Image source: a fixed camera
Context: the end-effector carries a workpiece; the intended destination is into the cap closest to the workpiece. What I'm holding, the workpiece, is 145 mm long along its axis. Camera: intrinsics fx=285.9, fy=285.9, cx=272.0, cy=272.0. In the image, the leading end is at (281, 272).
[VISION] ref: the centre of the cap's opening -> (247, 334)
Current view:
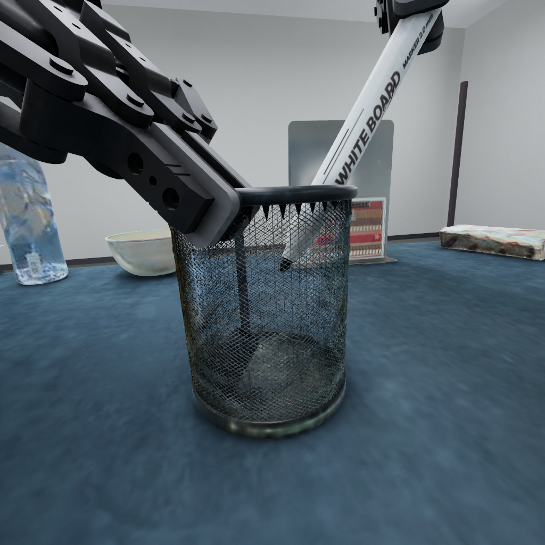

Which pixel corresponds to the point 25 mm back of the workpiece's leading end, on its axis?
(308, 221)

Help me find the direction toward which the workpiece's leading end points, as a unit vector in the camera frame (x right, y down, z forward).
[-0.48, 0.88, -0.02]

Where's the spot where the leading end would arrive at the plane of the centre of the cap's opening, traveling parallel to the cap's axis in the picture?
(244, 341)

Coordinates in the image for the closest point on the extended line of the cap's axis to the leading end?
(281, 272)

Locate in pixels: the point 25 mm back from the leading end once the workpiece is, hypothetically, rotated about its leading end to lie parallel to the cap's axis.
(308, 221)

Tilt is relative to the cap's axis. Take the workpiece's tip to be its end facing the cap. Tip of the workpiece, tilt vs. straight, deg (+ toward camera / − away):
2°

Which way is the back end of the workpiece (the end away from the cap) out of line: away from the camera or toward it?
Away from the camera

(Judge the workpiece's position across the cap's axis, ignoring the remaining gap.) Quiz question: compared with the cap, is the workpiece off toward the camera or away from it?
Toward it

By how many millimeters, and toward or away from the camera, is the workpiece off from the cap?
12.6 mm toward the camera.

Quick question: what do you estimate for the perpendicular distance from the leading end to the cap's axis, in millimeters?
12.6
